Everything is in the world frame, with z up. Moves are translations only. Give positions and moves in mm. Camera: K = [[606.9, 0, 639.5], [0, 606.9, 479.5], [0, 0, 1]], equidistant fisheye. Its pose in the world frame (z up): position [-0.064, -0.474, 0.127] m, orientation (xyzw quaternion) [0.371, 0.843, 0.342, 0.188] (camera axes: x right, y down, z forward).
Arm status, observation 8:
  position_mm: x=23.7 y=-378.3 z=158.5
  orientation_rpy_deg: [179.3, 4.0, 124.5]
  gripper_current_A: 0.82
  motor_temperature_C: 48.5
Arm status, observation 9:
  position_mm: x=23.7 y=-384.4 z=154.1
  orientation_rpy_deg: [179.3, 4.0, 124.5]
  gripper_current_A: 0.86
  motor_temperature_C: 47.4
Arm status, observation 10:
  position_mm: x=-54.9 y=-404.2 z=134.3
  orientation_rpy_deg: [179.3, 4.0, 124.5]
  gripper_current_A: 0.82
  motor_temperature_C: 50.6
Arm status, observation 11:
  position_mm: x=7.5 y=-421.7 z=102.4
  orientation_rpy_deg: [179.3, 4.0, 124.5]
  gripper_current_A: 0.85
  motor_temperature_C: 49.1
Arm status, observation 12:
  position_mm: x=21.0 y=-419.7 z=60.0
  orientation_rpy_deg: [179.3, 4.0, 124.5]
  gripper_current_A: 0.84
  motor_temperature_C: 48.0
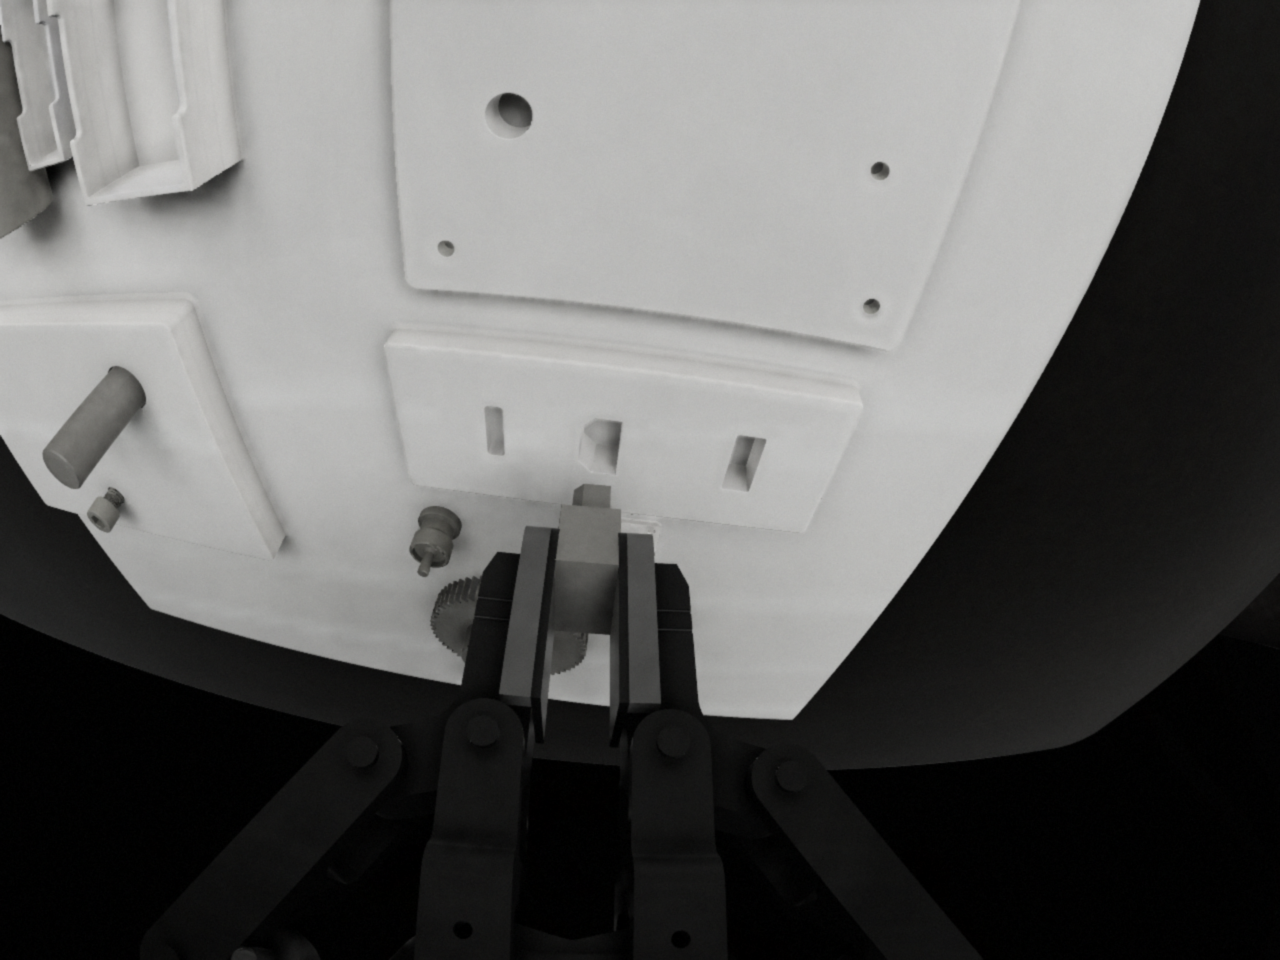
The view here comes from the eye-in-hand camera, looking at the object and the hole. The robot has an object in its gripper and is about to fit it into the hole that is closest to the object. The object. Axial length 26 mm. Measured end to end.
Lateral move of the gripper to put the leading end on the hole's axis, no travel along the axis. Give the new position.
x=22.7 y=-419.0 z=60.0

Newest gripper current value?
0.84 A
